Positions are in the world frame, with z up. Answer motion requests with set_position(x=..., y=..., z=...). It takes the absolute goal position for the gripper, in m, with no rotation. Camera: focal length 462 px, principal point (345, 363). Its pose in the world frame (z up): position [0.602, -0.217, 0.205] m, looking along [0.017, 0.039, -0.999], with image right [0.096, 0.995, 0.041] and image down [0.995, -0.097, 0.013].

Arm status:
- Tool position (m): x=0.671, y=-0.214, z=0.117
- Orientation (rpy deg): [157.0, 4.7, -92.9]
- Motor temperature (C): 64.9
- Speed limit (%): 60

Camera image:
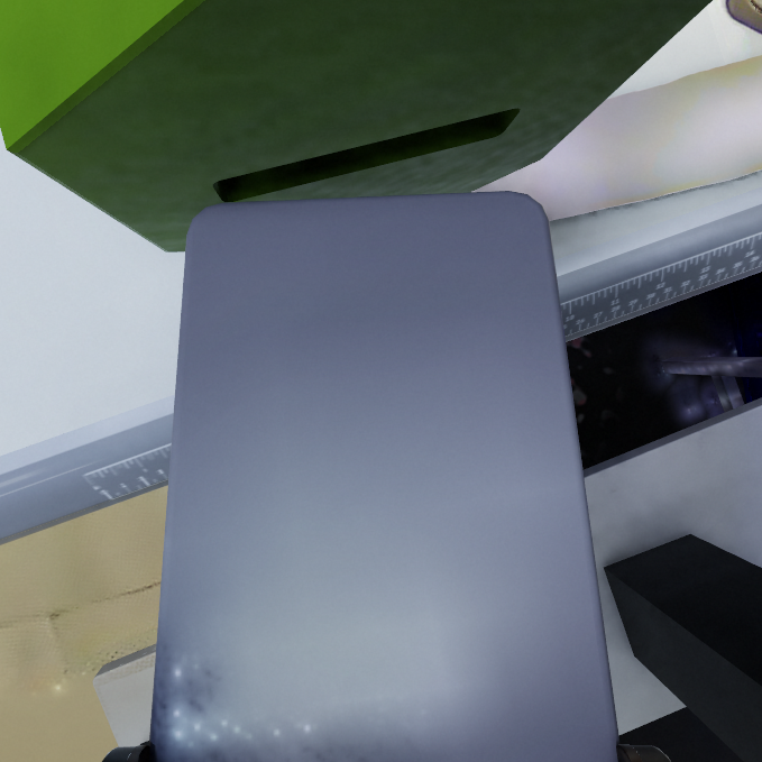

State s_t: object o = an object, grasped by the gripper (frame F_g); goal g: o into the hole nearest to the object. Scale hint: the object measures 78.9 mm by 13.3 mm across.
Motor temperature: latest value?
64.9 C
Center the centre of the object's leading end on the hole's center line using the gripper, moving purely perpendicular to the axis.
set_position(x=0.670, y=-0.207, z=0.100)
